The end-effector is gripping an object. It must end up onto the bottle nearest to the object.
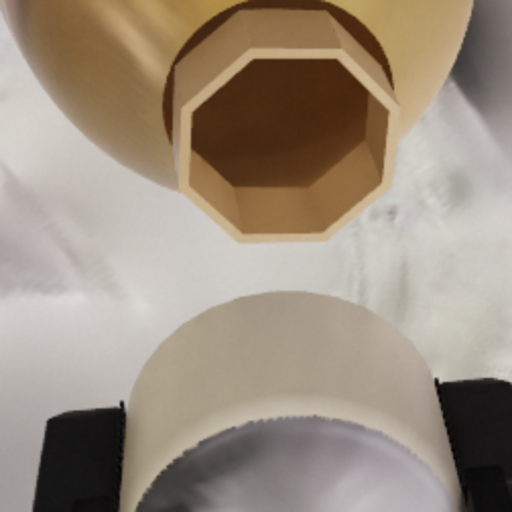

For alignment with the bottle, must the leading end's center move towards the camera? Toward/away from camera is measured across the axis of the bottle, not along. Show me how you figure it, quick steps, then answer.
Leading end at (283, 423), bottle at (289, 148)
Gap along the axis ≈ 34.2 mm
Pushed straight on, it lands at (251, 265)
Its miss has a component of 104.1 px away from the camera
Scale that way ≈ 6.35 px/mm
Offset = 104.1 / 6.35 = 16.4 mm
Final answer: yes

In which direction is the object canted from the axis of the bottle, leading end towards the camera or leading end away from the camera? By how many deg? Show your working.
If it were straight, the object would be seen about 39° from end-on
It's seen about 35° from end-on
Its back end leans 39 - 35 = 4° towards the camera, so its leading end points away from the camera
Final answer: 4° away

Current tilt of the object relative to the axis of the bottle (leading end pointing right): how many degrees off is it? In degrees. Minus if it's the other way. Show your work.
Leading end at (283, 423)
10 mm back along its center line: (287, 476)
If it were straight, that would be at (295, 481)
The difference has a component of 6.9 px left
At about 9.05 px/mm, that's 6.9 / 9.05 = 0.8 mm
Its back end leans asin(0.8 / 10) = 5° that way, so its leading end points right
Final answer: 5

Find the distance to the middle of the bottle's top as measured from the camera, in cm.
20.0 cm

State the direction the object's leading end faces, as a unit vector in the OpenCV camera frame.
[-0.05, -0.34, 0.94]

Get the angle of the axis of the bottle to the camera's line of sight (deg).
29
